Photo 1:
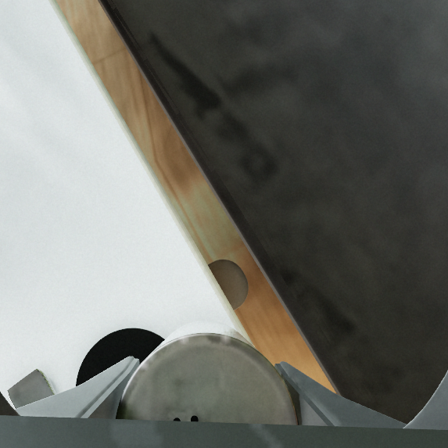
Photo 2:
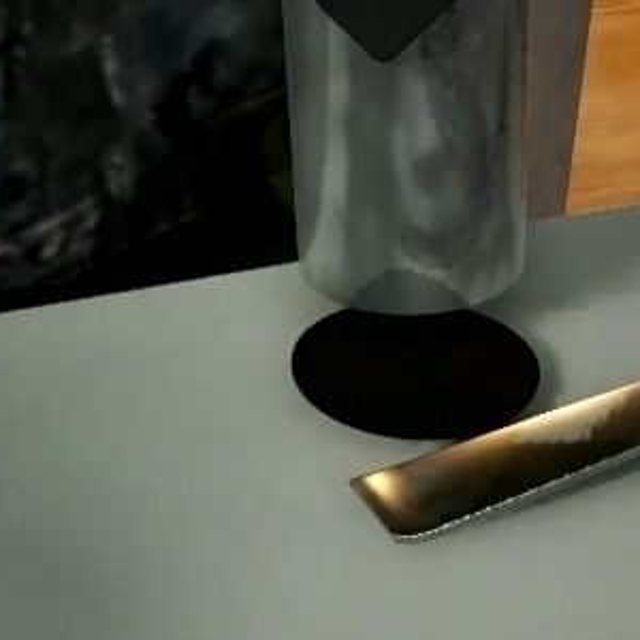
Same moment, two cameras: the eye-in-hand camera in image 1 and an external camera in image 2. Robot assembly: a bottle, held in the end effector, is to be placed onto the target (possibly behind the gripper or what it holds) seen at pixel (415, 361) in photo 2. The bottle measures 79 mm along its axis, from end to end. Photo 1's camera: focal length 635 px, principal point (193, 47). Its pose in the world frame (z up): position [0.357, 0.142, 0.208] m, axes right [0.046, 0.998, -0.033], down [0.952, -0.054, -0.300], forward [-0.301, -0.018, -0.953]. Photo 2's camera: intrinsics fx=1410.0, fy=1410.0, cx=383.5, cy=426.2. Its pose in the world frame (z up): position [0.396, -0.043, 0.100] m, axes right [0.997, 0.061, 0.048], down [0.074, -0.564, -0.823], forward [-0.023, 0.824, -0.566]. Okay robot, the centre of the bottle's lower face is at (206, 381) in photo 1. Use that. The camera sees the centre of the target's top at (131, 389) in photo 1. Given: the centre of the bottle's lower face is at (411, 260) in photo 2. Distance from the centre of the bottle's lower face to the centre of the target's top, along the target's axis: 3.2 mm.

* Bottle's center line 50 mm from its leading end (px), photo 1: (206, 408)
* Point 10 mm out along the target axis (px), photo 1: (126, 397)
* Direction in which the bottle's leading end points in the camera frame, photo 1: [0.02, 0.37, 0.93]
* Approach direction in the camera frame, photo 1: [0.03, 0.30, 0.95]
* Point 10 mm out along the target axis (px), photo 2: (420, 294)
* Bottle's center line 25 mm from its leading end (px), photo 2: (408, 91)
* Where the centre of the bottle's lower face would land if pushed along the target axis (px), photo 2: (409, 280)
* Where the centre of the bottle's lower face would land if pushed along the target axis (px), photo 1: (206, 379)
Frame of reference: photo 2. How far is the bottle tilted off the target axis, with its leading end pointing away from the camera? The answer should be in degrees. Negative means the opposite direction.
-1
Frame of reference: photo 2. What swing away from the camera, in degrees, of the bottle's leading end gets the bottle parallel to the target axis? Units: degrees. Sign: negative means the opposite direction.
1
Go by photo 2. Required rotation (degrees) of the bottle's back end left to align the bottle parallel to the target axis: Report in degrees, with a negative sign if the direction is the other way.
-4
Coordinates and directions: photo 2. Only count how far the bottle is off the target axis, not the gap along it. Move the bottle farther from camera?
No
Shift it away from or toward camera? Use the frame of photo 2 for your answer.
Toward
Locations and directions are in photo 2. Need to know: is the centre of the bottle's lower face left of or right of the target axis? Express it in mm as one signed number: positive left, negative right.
1.6
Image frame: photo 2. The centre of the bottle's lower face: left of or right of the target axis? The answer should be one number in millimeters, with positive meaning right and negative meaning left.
-1.6
